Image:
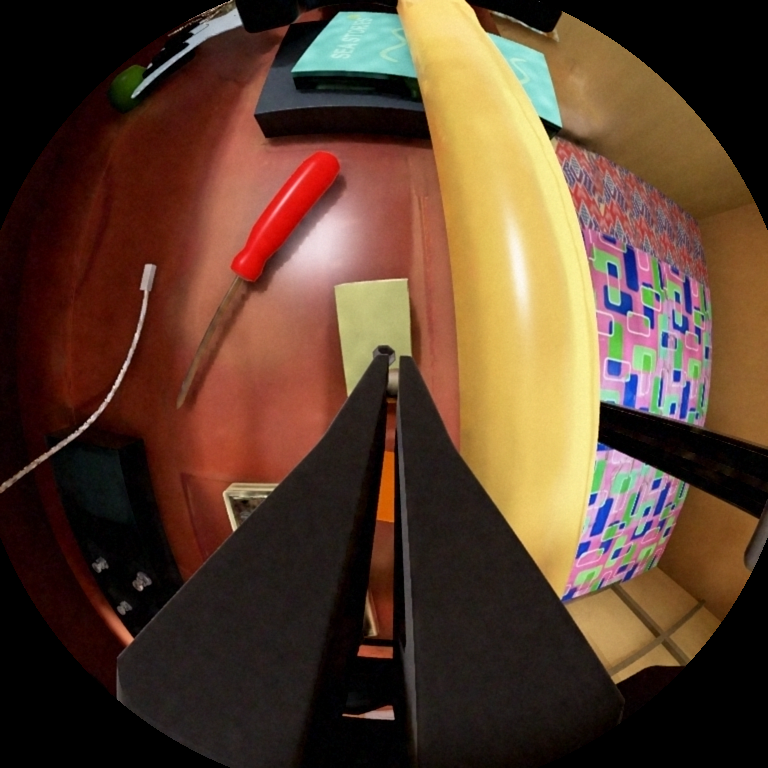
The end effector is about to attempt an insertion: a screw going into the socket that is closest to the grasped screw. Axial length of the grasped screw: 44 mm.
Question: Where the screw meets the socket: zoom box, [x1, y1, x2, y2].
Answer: [340, 320, 460, 440]
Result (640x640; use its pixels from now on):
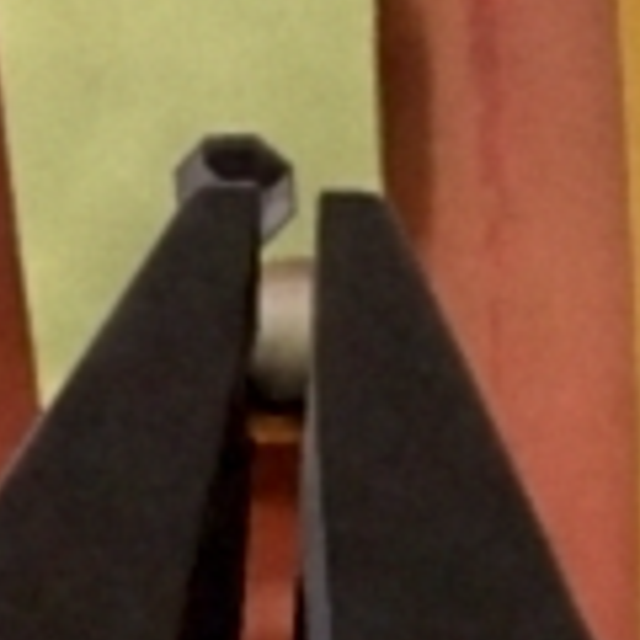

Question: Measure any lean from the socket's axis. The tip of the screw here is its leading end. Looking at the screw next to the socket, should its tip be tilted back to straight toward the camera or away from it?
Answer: Its tip should be tilted back toward the camera.

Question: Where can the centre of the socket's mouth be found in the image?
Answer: x=235, y=192

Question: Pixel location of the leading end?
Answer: x=291, y=311

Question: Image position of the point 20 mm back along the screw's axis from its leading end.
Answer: x=286, y=343

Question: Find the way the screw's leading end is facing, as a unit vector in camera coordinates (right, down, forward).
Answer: [0.05, -0.11, 0.99]

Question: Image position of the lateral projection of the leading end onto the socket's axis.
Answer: x=196, y=323

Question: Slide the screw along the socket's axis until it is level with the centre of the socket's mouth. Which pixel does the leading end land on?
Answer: x=310, y=182

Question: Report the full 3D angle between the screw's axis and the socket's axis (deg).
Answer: 17
